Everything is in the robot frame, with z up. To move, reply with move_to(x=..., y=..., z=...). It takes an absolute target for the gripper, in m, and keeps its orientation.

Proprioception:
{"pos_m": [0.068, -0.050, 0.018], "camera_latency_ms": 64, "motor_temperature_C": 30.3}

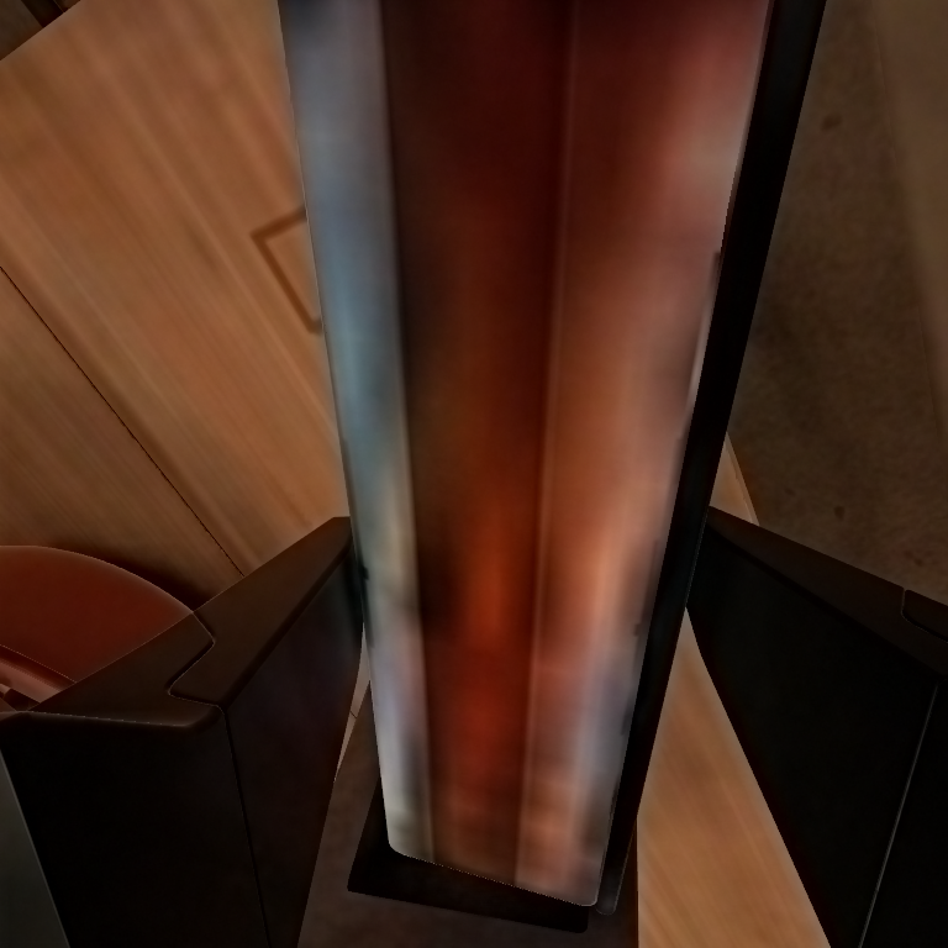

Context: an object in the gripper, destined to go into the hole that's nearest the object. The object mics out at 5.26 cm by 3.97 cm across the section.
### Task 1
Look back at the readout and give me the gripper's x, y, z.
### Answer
[0.068, -0.050, 0.018]
